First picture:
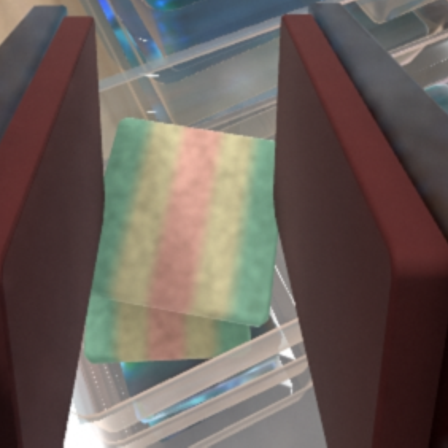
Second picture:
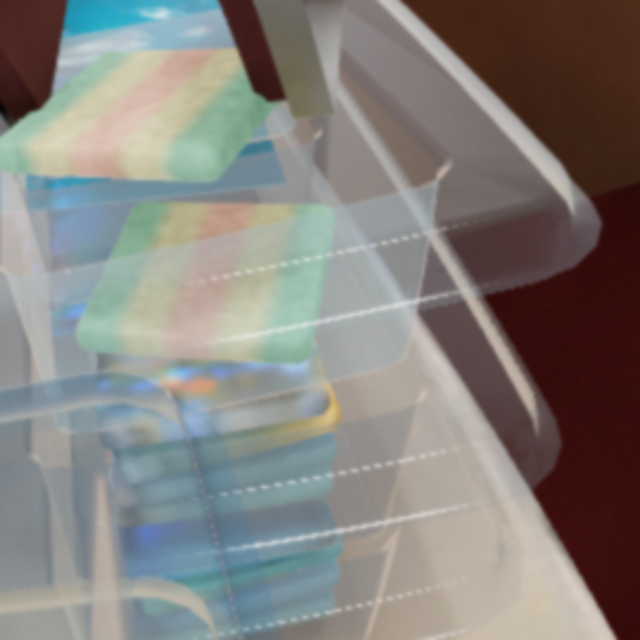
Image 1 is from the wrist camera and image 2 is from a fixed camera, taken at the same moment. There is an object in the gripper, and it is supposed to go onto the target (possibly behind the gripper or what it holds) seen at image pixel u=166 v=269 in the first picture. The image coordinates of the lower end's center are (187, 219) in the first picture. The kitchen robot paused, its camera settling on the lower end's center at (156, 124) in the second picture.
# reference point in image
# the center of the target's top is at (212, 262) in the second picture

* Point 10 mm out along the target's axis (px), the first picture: (158, 236)
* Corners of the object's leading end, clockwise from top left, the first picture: (121, 125), (286, 152), (266, 330), (75, 295)
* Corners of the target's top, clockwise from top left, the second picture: (133, 197), (336, 200), (310, 343), (70, 329)
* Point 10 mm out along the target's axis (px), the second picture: (204, 167)
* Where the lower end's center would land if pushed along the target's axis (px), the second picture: (172, 260)
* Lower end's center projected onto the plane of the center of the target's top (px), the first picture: (195, 269)

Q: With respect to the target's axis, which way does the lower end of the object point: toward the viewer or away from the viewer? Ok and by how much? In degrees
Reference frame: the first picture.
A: Away, 5°

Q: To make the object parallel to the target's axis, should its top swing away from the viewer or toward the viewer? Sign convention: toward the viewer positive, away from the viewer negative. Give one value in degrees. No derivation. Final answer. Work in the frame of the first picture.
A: -5

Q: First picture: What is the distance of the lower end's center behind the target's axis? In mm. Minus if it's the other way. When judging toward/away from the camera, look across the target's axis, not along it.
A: -0.7

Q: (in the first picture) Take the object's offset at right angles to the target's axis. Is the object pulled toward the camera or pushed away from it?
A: pulled

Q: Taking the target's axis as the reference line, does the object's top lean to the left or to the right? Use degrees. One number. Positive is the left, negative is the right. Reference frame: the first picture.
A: -4

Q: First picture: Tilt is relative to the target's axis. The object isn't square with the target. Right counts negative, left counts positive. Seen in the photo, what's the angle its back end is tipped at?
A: -4°

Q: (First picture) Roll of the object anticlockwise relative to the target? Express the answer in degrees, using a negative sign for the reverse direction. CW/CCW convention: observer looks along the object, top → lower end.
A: -12

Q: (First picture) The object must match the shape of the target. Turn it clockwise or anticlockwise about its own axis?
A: Anticlockwise

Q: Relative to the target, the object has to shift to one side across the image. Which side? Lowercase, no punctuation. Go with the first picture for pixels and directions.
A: left

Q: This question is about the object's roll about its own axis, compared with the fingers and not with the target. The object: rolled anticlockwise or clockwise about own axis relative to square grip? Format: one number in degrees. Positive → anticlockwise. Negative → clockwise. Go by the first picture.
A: -11

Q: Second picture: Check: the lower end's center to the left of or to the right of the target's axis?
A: Left

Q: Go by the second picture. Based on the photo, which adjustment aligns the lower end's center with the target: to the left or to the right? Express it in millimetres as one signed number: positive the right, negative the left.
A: 3.7
